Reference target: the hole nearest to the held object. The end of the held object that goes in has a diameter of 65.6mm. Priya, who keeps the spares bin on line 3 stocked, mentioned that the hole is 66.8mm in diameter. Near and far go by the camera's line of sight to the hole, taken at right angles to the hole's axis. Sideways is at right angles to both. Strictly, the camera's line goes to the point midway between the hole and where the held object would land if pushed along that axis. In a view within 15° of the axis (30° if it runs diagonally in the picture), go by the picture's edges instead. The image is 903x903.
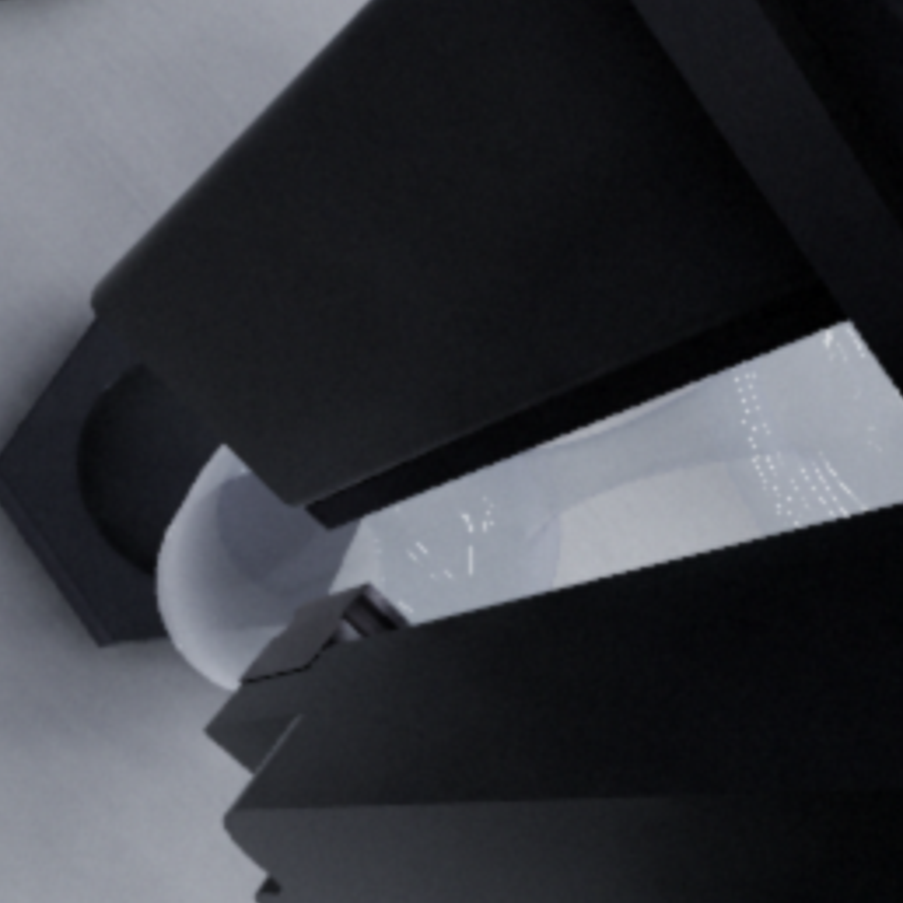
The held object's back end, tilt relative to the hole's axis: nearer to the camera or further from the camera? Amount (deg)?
0 deg
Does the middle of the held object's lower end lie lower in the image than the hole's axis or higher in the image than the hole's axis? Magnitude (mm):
34.7 mm lower
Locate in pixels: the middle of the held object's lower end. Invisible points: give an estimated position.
[278, 576]
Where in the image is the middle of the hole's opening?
[214, 465]
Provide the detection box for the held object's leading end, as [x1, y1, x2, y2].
[155, 464, 383, 697]
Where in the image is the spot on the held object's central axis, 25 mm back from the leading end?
[317, 563]
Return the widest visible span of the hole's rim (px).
257
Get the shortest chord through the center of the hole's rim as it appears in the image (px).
238
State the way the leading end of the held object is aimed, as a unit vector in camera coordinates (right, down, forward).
[-0.65, 0.26, 0.72]
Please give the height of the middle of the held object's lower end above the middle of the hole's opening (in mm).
4.4
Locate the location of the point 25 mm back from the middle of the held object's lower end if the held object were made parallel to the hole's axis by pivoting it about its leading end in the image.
[316, 562]
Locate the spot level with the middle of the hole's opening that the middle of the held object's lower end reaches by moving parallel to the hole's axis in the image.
[272, 578]
